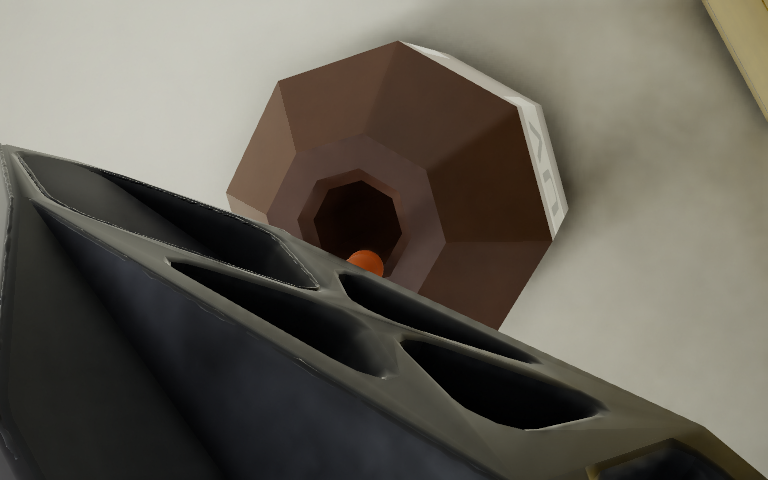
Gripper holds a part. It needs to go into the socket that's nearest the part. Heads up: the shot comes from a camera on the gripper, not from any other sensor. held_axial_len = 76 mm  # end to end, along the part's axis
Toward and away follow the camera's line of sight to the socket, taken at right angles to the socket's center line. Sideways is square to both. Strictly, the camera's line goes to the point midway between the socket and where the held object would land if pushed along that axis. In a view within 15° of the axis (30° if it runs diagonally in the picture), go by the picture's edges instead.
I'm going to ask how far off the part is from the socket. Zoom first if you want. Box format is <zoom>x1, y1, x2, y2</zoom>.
<zoom>210, 100, 520, 410</zoom>
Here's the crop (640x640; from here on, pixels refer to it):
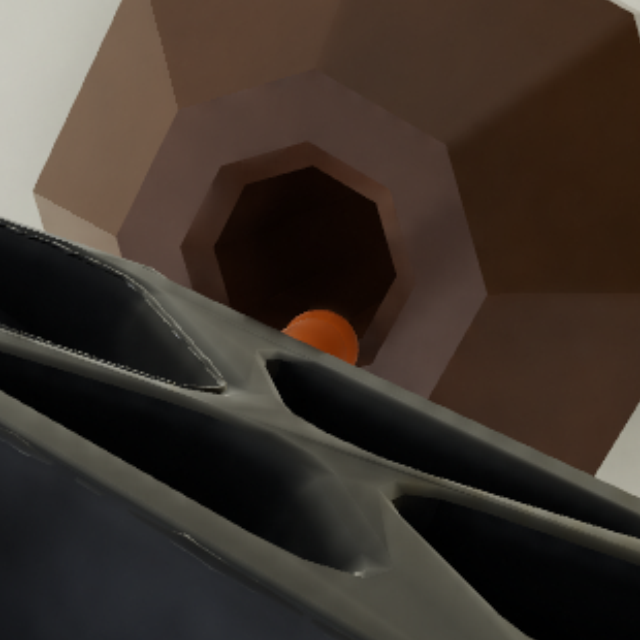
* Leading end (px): (331, 341)
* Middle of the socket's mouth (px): (296, 264)
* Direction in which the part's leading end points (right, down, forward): [0.28, -0.16, 0.95]
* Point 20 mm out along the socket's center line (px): (169, 325)
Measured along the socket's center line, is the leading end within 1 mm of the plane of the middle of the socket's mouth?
Yes
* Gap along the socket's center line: 0.0006 m
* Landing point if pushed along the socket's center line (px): (333, 339)
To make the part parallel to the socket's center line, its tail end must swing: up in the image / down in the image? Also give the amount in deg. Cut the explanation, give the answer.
0°
